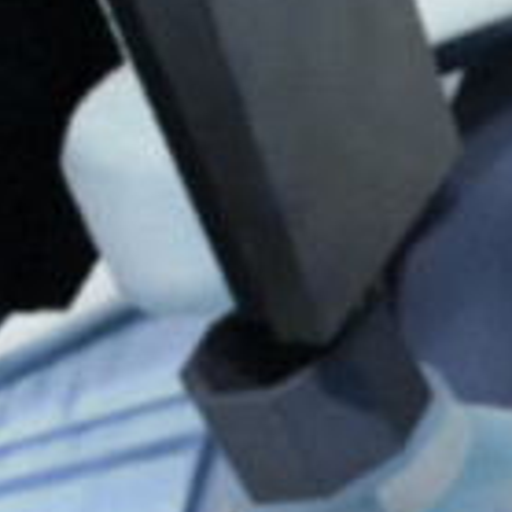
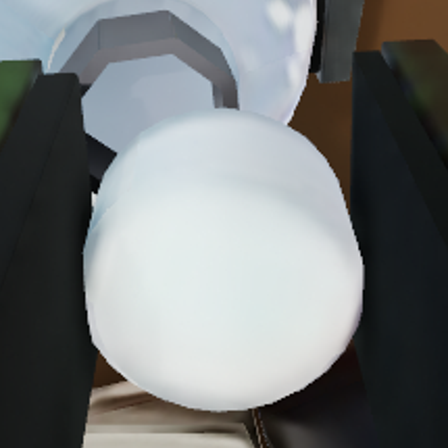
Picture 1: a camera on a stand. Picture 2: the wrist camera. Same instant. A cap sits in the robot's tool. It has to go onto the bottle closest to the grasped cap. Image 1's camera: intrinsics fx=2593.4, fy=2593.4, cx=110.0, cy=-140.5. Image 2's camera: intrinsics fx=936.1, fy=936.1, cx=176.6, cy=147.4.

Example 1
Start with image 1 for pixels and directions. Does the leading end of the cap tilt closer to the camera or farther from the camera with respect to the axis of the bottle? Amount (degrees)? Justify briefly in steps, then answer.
If it were straight, the cap would be seen about 66° from end-on
It's seen about 60° from end-on
Its rear end leans 66 - 60 = 6° closer to the camera, so its leading end points farther from the camera
Answer: 6 degrees farther
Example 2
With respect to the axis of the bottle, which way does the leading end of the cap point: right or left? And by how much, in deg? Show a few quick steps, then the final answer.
Leading end at [242, 228]
10 mm back along its center line: [197, 124]
If it were straight, that would be at [185, 124]
The difference has a component of 10.3 px right
At about 12.93 px/mm, that's 10.3 / 12.93 = 0.8 mm
Its rear end leans asin(0.8 / 10) = 5° that way, so its leading end points left
Answer: 5 degrees left
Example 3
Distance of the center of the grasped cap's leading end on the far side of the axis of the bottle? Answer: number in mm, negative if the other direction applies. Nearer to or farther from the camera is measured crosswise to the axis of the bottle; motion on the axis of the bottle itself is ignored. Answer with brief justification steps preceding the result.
Image 1: leading end at [242, 228], bottle at [278, 334]
Image 2: leading end at [219, 226], bottle at [151, 130]
Let g be the gap along the axis, d the offset away from image 1's camera, and s the offset to the right in image 1
s ≈ 1.5 mm
In image 1 it looks 8.5 mm out along the axis: 0.9 g + 0.44 d = 8.5
In image 2 it looks 4.2 mm across the axis (right is positive): 0.61 d - 0.79 s = 4.2
Solving: g = 5.1 mm, d = 8.8 mm
Answer: 8.8
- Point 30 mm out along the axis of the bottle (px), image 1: [97, 4]
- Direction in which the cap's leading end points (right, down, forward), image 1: [0.37, 0.86, 0.36]
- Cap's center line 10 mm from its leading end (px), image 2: [220, 286]
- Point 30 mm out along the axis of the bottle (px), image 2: [188, 323]
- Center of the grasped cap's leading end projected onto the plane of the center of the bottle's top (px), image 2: [211, 199]
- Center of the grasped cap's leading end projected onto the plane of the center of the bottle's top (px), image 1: [271, 281]
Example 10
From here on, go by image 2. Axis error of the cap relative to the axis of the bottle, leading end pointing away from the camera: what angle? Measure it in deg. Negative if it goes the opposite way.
2
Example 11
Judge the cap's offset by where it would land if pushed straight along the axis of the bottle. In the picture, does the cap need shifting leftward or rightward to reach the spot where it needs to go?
It needs shifting leftward.
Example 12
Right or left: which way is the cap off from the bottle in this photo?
It's off to the right.
